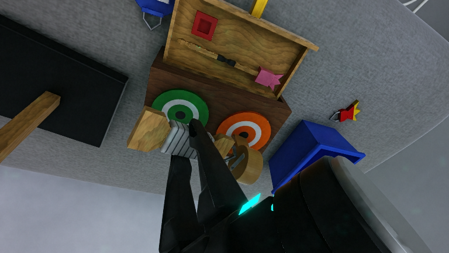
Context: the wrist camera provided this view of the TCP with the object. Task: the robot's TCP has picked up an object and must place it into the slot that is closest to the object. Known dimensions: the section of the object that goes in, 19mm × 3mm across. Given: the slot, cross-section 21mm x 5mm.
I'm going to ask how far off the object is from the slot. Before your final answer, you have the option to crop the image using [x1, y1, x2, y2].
[150, 90, 260, 200]
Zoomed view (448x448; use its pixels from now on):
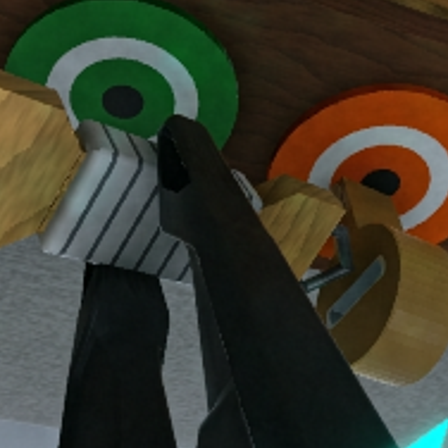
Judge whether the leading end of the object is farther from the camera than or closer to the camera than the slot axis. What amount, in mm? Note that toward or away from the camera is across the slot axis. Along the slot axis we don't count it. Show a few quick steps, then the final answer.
Leading end at (352, 268), slot at (354, 293)
Gap along the axis ≈ 2.3 mm
Pushed straight in, it lands at (360, 271)
Its miss has a component of 1.8 px farther from the camera
Scale that way ≈ 2.18 px/mm
Offset = 1.8 / 2.18 = 0.8 mm
Answer: farther, 0.8 mm
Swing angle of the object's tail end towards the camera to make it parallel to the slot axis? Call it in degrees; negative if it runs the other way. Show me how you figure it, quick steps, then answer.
If it were straight, the object would be seen about 60° from end-on
It's seen about 47° from end-on
Its tail end leans 60 - 47 = 13° closer to the camera, so its leading end points farther from the camera
Answer: -13
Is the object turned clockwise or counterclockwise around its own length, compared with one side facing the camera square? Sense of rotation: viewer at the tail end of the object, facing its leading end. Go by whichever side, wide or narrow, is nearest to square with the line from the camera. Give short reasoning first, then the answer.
Across its leading end, its midline runs from (347, 275) to (357, 261)
Square to the camera, that would run from (349, 277) to (354, 259)
So it's rolled about 26° clockwise
Answer: clockwise
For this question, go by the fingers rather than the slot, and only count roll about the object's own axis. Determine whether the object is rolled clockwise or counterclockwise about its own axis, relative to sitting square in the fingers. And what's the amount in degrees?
counterclockwise, 16 degrees
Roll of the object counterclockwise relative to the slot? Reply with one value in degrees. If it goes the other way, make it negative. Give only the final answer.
+16
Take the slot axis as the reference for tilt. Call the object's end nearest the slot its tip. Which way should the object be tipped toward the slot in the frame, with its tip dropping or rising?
dropping
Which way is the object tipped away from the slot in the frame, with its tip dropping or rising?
rising
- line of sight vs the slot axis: 59 degrees
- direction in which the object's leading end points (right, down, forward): [0.74, 0.30, 0.60]
